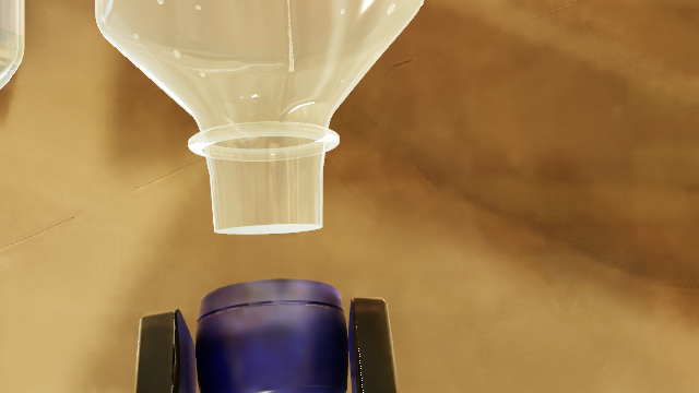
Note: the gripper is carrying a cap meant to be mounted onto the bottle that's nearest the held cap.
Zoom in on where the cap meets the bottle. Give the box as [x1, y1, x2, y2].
[90, 153, 330, 393]
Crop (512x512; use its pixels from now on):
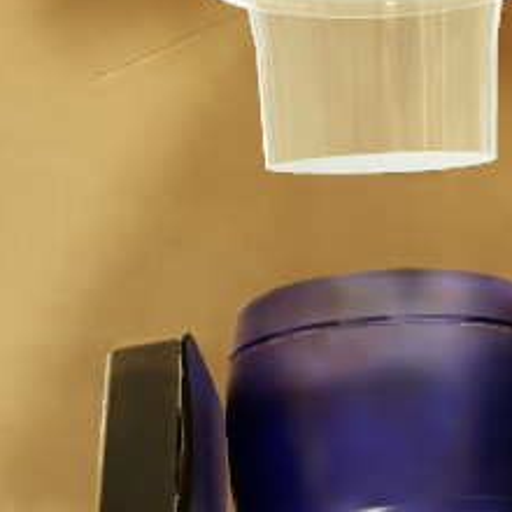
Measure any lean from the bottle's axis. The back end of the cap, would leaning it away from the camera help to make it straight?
Yes
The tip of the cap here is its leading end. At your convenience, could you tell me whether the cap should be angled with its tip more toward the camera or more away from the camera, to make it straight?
Toward
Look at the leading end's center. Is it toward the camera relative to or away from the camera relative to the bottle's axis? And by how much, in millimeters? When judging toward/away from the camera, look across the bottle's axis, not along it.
Can't tell exactly from this view: probably between 7 mm toward and 6 mm away. A closer look or another angle would help.
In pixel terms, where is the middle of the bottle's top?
(383, 164)
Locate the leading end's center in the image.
(386, 309)
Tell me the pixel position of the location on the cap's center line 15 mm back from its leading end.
(392, 463)
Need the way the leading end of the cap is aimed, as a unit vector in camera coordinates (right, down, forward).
[-0.09, -0.92, 0.39]
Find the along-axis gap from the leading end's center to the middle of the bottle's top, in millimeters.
14 mm
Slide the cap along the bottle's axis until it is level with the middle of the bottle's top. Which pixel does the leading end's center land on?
(379, 165)
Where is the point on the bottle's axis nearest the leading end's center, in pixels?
(389, 309)
